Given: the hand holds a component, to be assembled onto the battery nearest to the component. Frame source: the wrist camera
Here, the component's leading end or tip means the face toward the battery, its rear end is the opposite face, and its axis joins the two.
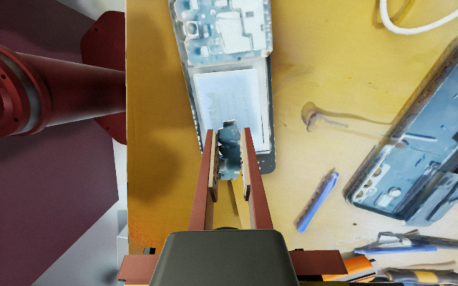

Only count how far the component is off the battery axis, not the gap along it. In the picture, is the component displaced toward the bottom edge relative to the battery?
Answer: Yes
